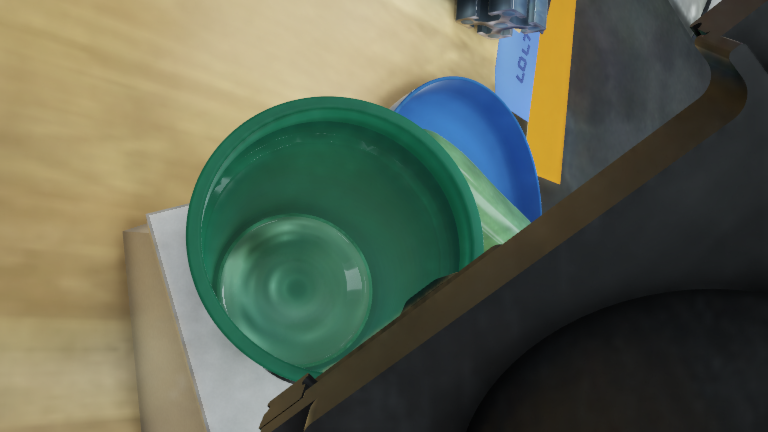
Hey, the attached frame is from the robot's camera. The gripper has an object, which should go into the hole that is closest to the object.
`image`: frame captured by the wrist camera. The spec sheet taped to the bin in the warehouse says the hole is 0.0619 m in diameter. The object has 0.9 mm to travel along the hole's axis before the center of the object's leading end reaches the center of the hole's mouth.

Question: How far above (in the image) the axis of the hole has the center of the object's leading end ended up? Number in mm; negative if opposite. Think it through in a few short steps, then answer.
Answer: Leading end at (296, 289), hole at (319, 299)
Gap along the axis ≈ 0.9 mm
Pushed straight in, it lands at (296, 289)
Its miss has a component of 9.2 px toward the top of the picture
Scale that way ≈ 2.76 px/mm
Offset = 9.2 / 2.76 = 3.3 mm
Final answer: 3.3

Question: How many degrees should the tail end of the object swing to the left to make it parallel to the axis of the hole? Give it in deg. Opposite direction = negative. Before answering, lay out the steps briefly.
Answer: Leading end at (296, 289)
50 mm back along its center line: (321, 259)
If it were straight, that would be at (323, 263)
The difference has a component of 2.2 px to the left
At about 3.39 px/mm, that's 2.2 / 3.39 = 0.6 mm
Its tail end leans asin(0.6 / 50) = 1° that way, so its leading end points to the right
Final answer: -1

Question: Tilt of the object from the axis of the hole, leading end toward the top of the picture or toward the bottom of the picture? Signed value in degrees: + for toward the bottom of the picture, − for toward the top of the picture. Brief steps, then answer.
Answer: Leading end at (296, 289)
50 mm back along its center line: (321, 259)
If it were straight, that would be at (323, 263)
The difference has a component of 4.5 px toward the top of the picture
At about 3.38 px/mm, that's 4.5 / 3.38 = 1.3 mm
Its tail end leans asin(1.3 / 50) = 1° that way, so its leading end points toward the bottom of the picture
Final answer: 1

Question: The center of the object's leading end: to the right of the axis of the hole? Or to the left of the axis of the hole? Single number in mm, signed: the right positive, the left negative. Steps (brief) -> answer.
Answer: Leading end at (296, 289), hole at (319, 299)
Gap along the axis ≈ 0.9 mm
Pushed straight in, it lands at (296, 289)
Its miss has a component of 23.6 px to the left
Scale that way ≈ 2.75 px/mm
Offset = 23.6 / 2.75 = 8.6 mm
Final answer: -8.6
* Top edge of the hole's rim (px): (321, 216)
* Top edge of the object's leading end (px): (298, 214)
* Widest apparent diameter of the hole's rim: 171 px
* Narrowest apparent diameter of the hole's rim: 167 px
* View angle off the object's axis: 13°
